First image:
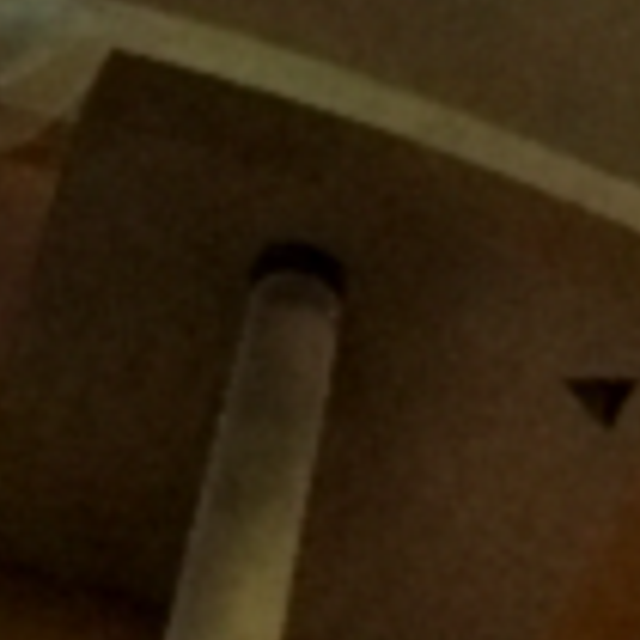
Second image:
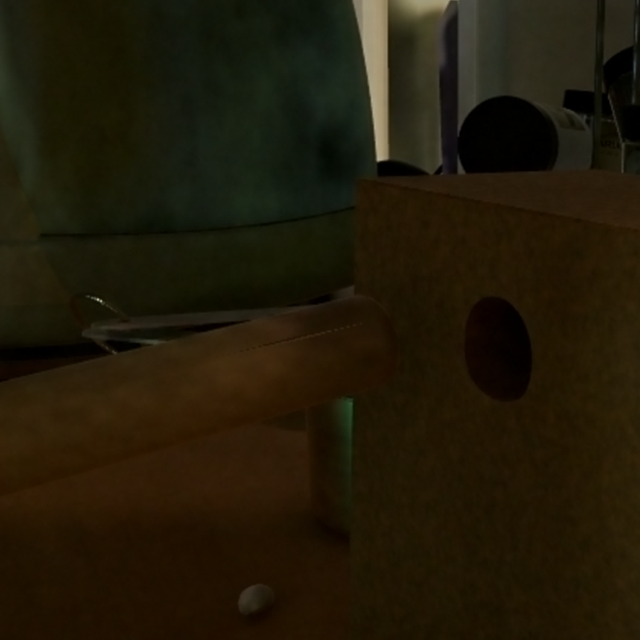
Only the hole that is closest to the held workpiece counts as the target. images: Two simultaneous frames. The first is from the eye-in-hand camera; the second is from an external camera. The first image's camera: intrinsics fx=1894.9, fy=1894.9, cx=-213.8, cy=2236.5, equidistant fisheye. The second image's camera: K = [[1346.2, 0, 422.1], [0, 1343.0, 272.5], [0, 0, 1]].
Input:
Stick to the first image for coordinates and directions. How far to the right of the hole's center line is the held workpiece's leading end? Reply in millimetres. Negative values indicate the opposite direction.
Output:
0.1
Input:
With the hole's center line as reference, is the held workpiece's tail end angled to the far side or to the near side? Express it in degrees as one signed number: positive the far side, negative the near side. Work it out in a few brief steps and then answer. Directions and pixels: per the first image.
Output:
Leading end at (296, 296)
50 mm back along its center line: (260, 472)
If it were straight, that would be at (277, 433)
The difference has a component of 43.5 px to the far side
At about 6.65 px/mm, that's 43.5 / 6.65 = 6.5 mm
Its tail end leans asin(6.5 / 50) = 7° that way, so its leading end points to the near side
So: 7
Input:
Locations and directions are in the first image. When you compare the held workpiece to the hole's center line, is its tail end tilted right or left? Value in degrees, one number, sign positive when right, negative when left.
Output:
-1
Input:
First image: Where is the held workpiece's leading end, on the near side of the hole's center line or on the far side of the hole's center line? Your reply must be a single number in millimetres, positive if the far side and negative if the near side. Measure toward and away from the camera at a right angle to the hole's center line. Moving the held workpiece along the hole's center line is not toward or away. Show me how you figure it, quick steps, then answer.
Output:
The first image: leading end at (296, 296), hole at (298, 279)
The second image: leading end at (385, 338), hole at (496, 351)
Let g be the gap along the axis, d the offset away from the first image's camera, and s the offset to the right in the first image
s ≈ 0.1 mm
In the first image it looks 2.6 mm out along the axis: 0.36 g + 0.93 d = 2.6
In the second image it looks 12.1 mm out along the axis: 0.82 g + 0.05 d - 0.57 s = 12.1
Solving: g = 15.0 mm, d = -3.0 mm
So: -3.0
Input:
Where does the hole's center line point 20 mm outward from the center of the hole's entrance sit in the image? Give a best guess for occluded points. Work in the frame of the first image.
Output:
(292, 325)
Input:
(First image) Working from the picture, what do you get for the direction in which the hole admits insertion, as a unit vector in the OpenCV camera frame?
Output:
[0.22, -0.97, 0.13]
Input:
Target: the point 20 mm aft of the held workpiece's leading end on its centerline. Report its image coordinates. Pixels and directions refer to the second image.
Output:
(220, 381)
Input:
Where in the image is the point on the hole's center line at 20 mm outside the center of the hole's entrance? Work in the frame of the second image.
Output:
(347, 369)
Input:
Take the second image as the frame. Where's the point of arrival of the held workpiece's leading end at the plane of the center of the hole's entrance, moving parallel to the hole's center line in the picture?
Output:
(495, 326)
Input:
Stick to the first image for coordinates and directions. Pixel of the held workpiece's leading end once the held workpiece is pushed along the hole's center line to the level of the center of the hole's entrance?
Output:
(301, 263)
